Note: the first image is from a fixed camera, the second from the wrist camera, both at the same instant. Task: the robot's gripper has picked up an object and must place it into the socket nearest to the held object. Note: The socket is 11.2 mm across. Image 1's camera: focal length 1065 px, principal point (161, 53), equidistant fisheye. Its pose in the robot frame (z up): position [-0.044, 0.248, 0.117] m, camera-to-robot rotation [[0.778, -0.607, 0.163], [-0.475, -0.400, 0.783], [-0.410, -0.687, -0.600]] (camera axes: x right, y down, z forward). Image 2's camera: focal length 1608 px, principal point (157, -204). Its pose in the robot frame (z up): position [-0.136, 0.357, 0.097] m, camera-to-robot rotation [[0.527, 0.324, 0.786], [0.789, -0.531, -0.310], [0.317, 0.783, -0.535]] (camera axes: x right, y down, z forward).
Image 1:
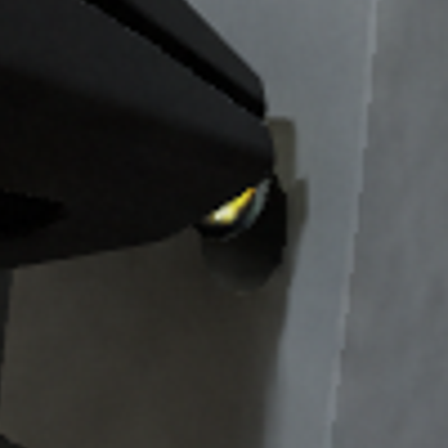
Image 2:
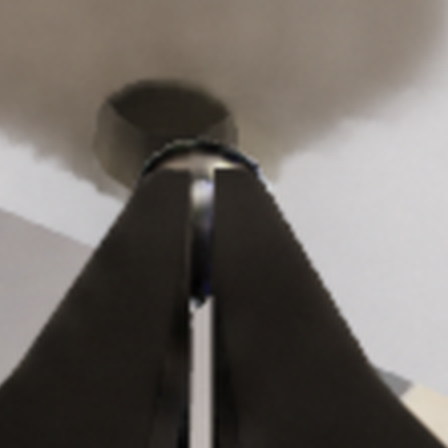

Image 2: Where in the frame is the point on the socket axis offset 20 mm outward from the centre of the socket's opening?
(143, 334)
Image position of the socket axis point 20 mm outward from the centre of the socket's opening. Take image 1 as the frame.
(26, 203)
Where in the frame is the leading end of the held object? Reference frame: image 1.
(237, 177)
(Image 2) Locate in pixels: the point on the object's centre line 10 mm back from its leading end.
(196, 276)
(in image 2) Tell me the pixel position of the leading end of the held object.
(203, 185)
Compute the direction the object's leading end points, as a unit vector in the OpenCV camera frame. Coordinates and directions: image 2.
[0.08, -0.40, 0.91]
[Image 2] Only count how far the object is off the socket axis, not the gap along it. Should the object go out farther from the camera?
No
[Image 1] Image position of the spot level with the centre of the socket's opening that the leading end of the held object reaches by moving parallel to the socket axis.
(255, 180)
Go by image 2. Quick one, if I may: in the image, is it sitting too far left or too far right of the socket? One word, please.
right
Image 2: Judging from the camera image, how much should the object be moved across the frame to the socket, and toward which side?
3.2 mm toward the left
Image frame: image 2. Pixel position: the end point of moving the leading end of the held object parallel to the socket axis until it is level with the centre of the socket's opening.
(204, 169)
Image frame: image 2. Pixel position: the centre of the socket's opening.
(164, 139)
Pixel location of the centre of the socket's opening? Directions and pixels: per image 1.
(241, 226)
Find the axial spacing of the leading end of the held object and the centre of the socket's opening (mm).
1.9
